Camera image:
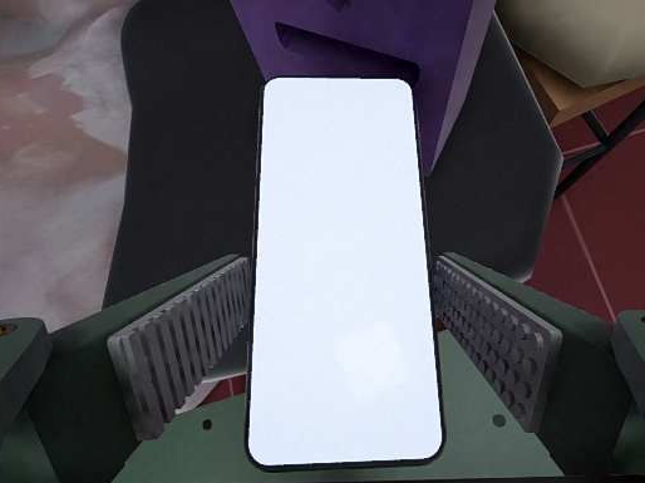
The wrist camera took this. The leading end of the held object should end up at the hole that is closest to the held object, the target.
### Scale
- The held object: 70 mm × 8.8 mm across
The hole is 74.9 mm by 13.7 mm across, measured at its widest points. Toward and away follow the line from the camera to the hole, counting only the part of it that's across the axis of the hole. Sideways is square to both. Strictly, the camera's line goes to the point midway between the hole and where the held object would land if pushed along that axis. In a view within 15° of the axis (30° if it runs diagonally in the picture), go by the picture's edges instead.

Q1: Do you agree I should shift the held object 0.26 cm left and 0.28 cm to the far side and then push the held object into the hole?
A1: Not yet. Swing the held object's rear end 21 degrees left and 18 degrees to the far side, pivoting on its leading end. Roll it 7 degrees counterclockwise, as seen from its rear end. Then make that move, and push it straight in.
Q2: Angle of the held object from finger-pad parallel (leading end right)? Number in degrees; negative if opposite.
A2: -1
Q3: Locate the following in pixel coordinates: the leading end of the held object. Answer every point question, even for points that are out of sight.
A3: (338, 82)
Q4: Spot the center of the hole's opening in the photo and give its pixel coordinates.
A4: (345, 55)
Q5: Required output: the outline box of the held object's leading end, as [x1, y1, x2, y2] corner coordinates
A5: [272, 73, 403, 90]
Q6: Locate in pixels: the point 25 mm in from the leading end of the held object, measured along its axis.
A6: (339, 127)
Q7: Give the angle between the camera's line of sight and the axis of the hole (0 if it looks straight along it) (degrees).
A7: 50 degrees
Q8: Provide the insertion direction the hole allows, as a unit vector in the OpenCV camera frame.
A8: [0.42, -0.90, 0.10]
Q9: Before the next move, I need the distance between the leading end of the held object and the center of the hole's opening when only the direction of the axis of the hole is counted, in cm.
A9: 1.49 cm
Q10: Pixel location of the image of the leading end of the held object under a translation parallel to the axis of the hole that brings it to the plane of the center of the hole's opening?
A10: (352, 55)
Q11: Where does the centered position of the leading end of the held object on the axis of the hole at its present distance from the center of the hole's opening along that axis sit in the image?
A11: (331, 81)
